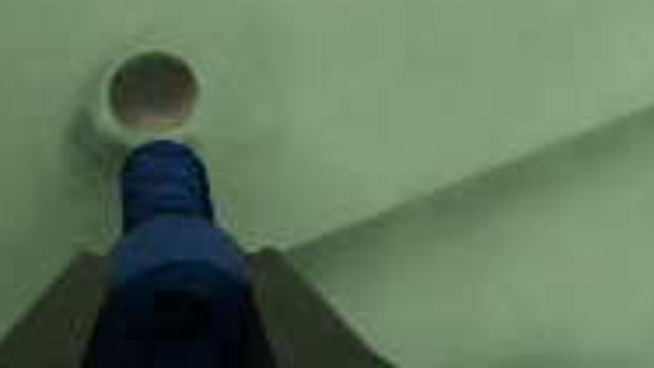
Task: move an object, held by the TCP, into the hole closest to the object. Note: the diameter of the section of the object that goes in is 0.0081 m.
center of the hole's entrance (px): (153, 94)
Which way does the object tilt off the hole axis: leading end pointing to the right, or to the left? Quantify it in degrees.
right, 1°
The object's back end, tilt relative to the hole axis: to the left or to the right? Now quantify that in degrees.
left, 1°
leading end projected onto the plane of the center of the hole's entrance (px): (152, 109)
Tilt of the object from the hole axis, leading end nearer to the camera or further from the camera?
further
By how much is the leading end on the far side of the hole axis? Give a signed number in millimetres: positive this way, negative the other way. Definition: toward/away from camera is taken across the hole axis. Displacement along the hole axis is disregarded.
1.6
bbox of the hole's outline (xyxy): [109, 54, 197, 135]
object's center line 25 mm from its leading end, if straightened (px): (185, 322)
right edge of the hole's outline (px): (197, 87)
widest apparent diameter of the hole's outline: 89 px
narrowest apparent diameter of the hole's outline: 81 px
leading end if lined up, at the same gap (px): (164, 164)
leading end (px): (163, 180)
